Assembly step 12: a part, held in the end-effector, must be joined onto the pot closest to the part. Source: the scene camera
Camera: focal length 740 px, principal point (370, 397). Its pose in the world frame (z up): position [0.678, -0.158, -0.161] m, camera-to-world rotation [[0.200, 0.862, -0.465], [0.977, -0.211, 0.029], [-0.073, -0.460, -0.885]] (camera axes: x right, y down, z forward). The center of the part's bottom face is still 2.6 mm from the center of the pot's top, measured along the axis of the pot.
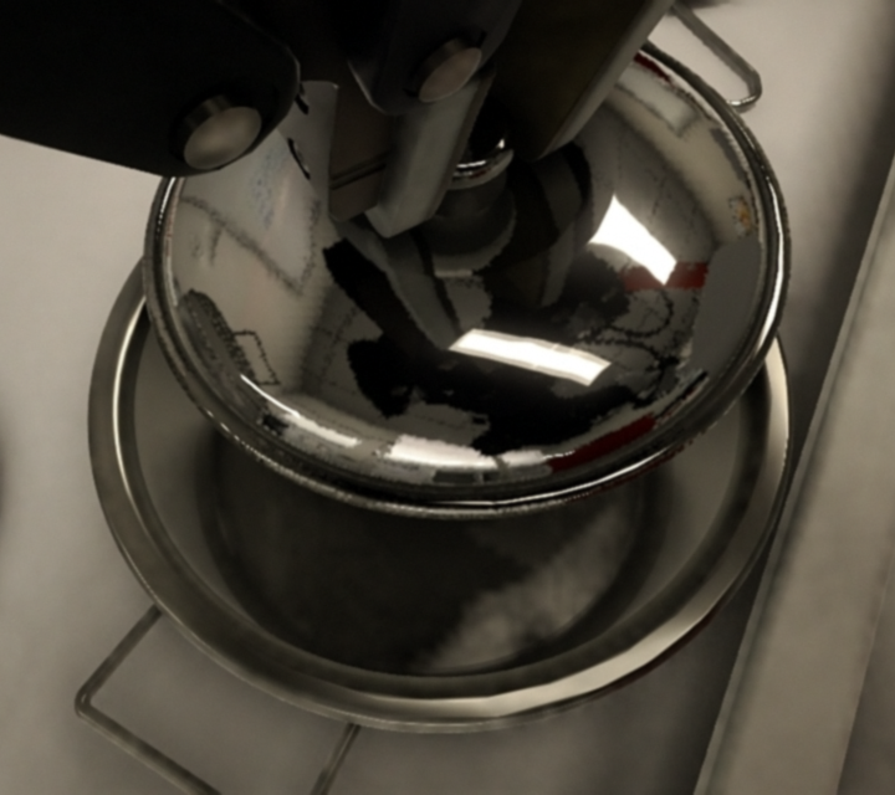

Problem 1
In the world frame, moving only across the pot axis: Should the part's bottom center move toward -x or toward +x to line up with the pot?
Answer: +x
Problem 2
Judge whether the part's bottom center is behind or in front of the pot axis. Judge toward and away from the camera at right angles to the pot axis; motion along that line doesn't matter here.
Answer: Behind
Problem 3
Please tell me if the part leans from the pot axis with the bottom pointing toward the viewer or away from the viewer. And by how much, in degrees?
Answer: Away, 1 degree
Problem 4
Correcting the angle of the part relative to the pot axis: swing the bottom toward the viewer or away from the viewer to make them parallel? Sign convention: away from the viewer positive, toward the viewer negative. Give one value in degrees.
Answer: -1
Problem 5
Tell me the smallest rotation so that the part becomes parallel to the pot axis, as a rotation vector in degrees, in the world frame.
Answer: [-1, -1, 0]
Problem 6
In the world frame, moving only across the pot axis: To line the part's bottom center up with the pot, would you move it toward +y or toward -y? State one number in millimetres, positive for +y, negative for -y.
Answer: -9
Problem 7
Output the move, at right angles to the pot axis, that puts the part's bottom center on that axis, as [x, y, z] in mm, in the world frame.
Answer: [20.3, -9.0, 0.0]
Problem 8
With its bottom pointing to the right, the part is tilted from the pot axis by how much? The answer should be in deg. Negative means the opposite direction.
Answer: +1
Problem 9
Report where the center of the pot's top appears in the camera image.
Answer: (426, 352)
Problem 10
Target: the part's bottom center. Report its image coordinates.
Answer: (452, 221)
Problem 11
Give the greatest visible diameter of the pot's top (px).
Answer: 713 px
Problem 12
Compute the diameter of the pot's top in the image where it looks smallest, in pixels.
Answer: 621 px
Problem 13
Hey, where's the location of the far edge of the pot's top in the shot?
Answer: (433, 106)
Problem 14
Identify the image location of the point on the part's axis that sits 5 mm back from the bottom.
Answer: (452, 199)
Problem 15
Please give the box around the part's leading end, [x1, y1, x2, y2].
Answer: [148, 14, 784, 523]
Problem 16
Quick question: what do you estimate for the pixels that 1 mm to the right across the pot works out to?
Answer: 7.0
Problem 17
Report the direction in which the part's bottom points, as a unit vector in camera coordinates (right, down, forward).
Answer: [0.09, 0.45, 0.89]
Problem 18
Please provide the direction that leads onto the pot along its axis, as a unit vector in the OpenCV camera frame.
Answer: [0.07, 0.46, 0.88]
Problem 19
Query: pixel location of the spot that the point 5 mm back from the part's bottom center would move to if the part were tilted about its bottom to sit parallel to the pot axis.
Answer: (453, 198)
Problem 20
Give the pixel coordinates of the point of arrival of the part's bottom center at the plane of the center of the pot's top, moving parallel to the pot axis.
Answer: (452, 232)
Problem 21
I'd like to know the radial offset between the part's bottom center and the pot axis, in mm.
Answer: 22 mm
